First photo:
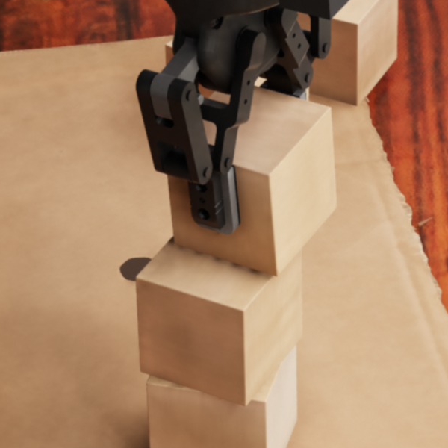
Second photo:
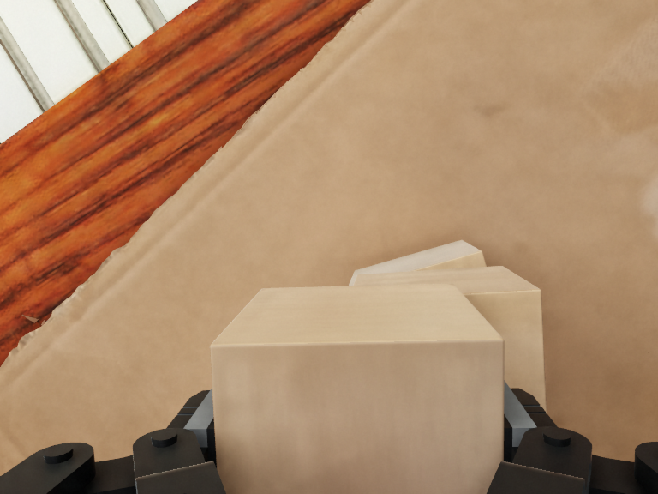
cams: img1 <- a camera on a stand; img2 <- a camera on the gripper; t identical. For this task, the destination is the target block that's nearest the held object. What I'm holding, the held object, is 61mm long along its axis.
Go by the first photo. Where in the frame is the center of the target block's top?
x=219, y=259

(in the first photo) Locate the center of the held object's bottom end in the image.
x=256, y=225

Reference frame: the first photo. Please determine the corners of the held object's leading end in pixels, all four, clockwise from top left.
x=235, y=176, x=337, y=207, x=277, y=277, x=173, y=244

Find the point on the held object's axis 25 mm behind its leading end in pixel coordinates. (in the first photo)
x=252, y=185

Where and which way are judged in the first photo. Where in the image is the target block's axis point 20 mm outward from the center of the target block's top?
x=218, y=225

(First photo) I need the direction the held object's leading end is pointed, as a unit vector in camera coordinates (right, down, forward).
[0.08, 0.79, 0.61]

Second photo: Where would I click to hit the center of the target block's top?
x=447, y=386

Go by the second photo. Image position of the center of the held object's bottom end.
x=359, y=376

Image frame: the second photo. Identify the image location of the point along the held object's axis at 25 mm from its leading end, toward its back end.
x=359, y=408

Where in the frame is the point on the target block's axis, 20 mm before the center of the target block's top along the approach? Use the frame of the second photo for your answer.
x=454, y=410

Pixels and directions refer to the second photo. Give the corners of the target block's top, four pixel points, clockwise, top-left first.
x=345, y=299, x=542, y=288, x=551, y=474, x=358, y=478

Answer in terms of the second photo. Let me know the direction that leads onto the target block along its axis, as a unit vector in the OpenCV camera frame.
[0.11, -0.09, 0.99]

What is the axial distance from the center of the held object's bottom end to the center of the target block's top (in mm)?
3.8

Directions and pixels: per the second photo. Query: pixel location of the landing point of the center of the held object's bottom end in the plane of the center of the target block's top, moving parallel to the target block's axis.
x=359, y=372

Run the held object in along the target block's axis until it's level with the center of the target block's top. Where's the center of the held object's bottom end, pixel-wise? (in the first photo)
x=256, y=232

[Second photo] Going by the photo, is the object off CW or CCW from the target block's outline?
It's off 2° CW.

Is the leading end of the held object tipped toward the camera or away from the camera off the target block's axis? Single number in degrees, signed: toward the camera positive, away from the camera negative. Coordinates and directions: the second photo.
2

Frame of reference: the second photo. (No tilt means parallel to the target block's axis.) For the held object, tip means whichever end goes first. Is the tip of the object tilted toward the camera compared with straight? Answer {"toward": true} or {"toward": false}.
{"toward": true}

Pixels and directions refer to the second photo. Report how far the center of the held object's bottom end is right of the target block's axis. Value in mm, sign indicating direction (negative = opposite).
-27.4

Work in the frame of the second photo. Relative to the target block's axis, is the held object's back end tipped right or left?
right

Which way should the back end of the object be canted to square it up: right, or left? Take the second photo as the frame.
It should be canted left.

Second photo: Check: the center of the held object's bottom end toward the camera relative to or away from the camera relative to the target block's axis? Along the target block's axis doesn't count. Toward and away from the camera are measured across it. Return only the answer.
toward

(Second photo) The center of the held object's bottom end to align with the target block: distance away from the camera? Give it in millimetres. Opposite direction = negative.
5.9
